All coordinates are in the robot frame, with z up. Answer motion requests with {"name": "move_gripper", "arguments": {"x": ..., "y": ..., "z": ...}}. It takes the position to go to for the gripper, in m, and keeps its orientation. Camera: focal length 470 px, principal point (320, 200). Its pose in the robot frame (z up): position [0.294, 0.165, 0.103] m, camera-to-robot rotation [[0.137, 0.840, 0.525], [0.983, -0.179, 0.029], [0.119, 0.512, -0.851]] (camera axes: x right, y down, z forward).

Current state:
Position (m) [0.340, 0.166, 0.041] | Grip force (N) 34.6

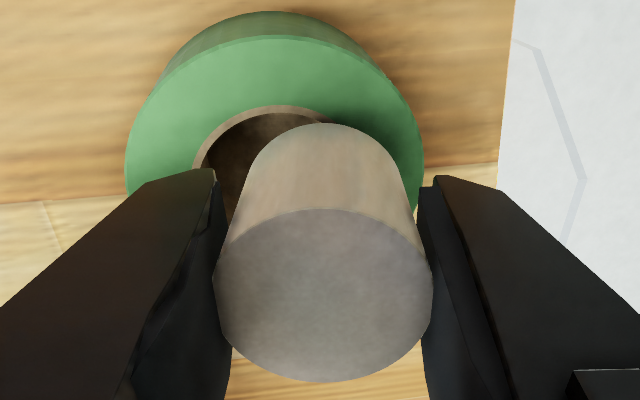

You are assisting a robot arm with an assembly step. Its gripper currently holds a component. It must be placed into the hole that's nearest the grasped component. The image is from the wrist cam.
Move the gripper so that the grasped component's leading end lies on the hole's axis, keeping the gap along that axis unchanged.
{"name": "move_gripper", "arguments": {"x": 0.339, "y": 0.158, "z": 0.041}}

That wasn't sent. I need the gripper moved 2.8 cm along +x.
{"name": "move_gripper", "arguments": {"x": 0.368, "y": 0.166, "z": 0.041}}
